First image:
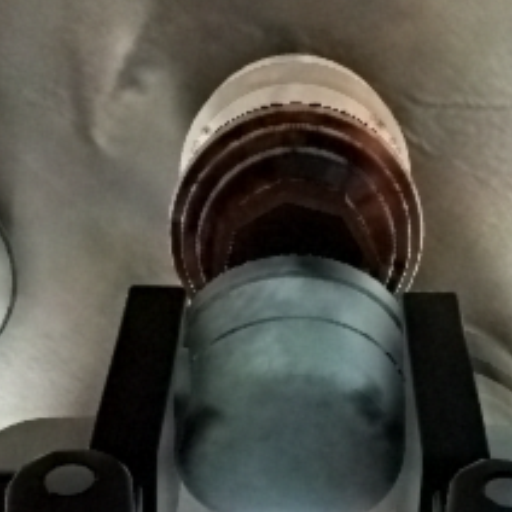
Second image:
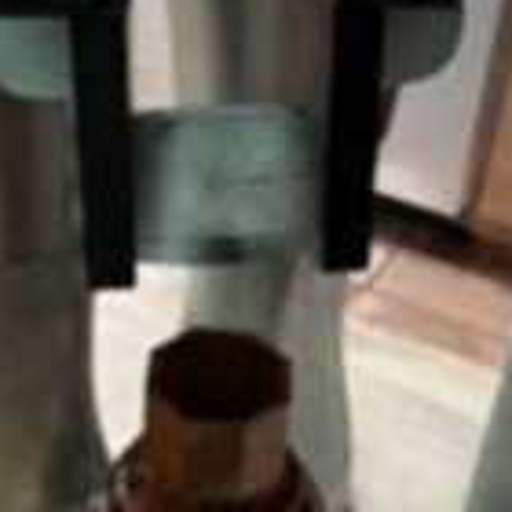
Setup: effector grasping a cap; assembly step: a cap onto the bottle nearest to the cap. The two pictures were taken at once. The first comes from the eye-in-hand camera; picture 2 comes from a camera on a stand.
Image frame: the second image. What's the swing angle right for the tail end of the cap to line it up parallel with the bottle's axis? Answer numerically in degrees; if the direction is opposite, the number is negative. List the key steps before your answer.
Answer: Leading end at (221, 251)
20 mm back along its center line: (217, 110)
If it were straight, that would be at (229, 130)
The difference has a component of 14.4 px left
At about 7.2 px/mm, that's 14.4 / 7.2 = 2.0 mm
Its tail end leans asin(2.0 / 20) = 6° that way, so its leading end points right
=> +6
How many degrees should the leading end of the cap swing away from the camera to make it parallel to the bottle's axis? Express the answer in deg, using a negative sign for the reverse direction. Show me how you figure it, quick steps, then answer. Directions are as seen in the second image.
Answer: If it were straight, the cap would be seen about 54° from end-on
It's seen about 82° from end-on
Its tail end leans 82 - 54 = 28° away from the camera, so its leading end points toward the camera
=> +28
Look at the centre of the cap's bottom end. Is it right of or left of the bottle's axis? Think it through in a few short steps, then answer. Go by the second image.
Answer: Leading end at (221, 251), bottle at (219, 374)
Gap along the axis ≈ 20.6 mm
Pushed straight on, it lands at (214, 356)
Its miss has a component of 5.8 px left
Scale that way ≈ 6.32 px/mm
Offset = 5.8 / 6.32 = 0.9 mm
=> Left
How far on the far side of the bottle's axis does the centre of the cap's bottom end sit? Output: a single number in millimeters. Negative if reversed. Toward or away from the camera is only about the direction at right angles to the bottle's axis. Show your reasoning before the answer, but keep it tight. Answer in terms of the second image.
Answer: Leading end at (221, 251), bottle at (219, 374)
Gap along the axis ≈ 20.6 mm
Pushed straight on, it lands at (214, 356)
Its miss has a component of 18.2 px away from the camera
Scale that way ≈ 4.2 px/mm
Offset = 18.2 / 4.2 = 4.3 mm
=> +4.3
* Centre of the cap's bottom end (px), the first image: (294, 342)
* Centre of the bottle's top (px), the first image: (296, 276)
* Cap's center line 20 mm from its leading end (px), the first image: (291, 459)
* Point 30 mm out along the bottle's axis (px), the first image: (295, 326)
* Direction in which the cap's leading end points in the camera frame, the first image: [-0.04, -0.67, 0.74]
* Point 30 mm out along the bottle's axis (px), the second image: (230, 214)
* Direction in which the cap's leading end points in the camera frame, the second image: [0.02, 0.95, 0.30]
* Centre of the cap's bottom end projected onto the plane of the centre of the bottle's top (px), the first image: (294, 306)
